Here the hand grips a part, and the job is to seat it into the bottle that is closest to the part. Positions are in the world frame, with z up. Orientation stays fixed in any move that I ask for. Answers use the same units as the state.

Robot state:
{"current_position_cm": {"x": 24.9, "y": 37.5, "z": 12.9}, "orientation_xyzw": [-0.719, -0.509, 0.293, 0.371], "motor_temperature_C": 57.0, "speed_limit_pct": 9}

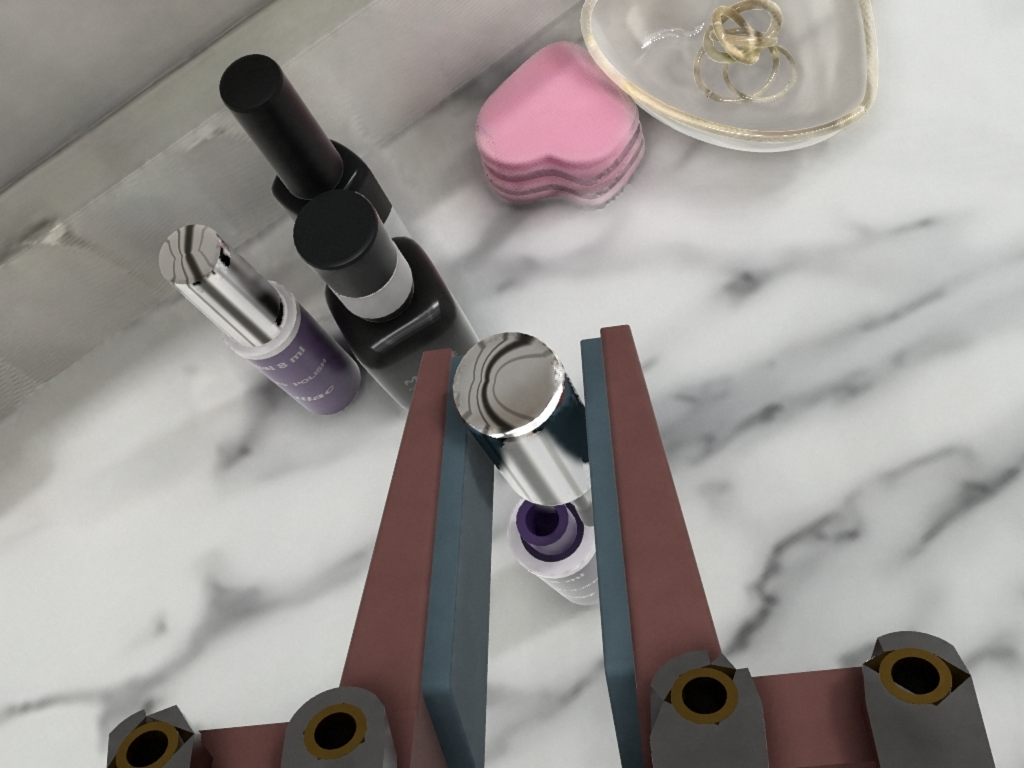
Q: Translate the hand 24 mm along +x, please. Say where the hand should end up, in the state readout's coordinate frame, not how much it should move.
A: {"x": 27.3, "y": 37.5, "z": 12.9}
